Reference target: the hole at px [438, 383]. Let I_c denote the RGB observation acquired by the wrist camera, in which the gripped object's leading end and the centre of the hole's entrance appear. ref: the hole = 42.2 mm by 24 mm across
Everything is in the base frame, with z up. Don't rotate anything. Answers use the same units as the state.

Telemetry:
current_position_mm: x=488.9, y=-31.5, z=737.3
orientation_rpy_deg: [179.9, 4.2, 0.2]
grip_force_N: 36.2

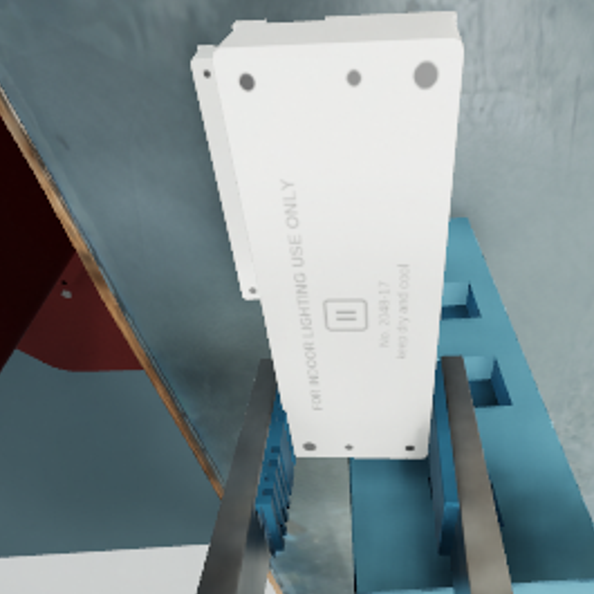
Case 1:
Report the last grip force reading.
36.2 N
